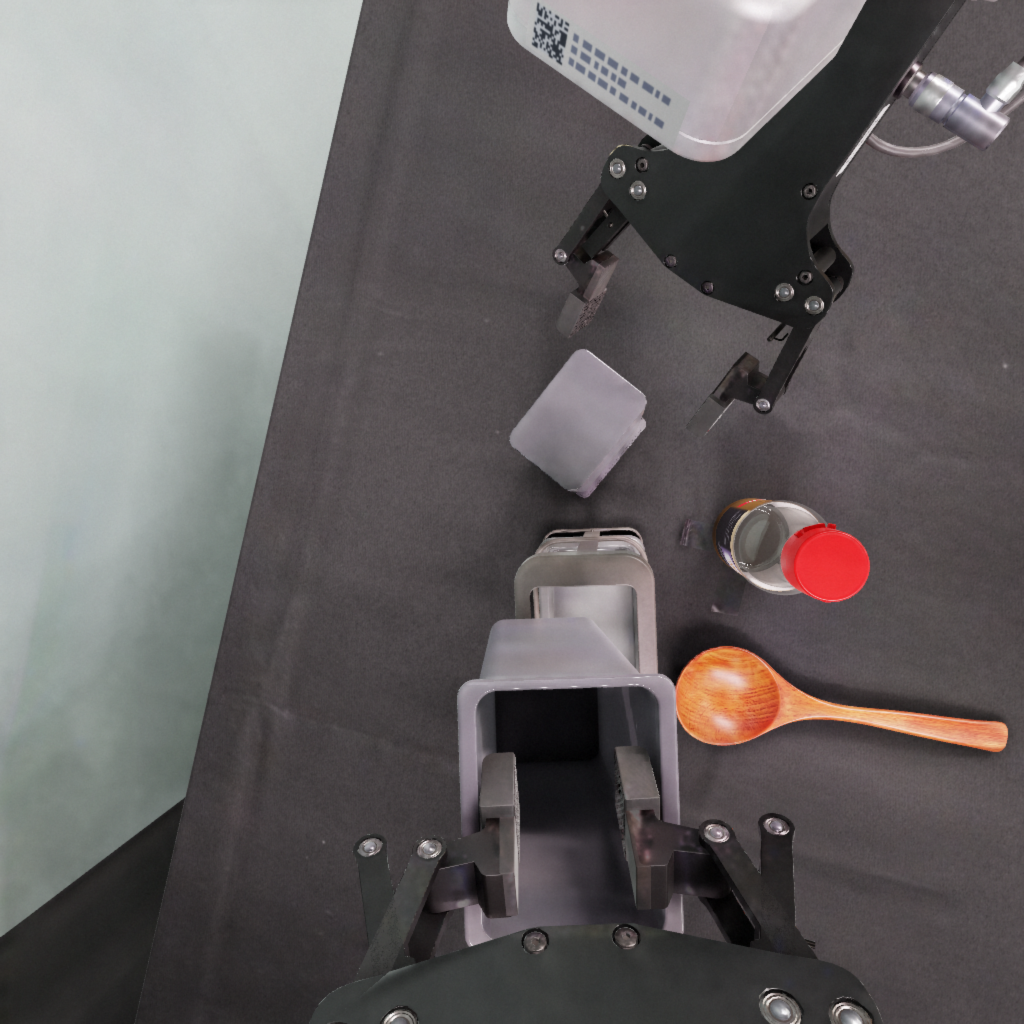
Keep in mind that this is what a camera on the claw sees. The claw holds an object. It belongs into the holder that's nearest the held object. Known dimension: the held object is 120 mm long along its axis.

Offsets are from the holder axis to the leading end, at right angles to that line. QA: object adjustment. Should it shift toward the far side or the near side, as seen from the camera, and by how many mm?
Near side, 11.7 mm
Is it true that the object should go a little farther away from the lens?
No
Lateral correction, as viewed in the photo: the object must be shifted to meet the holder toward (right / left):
Right
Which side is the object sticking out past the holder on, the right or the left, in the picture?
left
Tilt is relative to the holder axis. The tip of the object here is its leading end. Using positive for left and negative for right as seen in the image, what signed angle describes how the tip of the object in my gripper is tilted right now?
7°
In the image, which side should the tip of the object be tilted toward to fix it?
Right
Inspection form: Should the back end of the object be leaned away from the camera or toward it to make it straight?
The back end should be leaned 5° away from the camera.
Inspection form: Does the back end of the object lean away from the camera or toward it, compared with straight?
The back end leans 5° toward the camera.
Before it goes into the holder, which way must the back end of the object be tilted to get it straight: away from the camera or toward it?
The back end must be tilted 5° away from the camera.
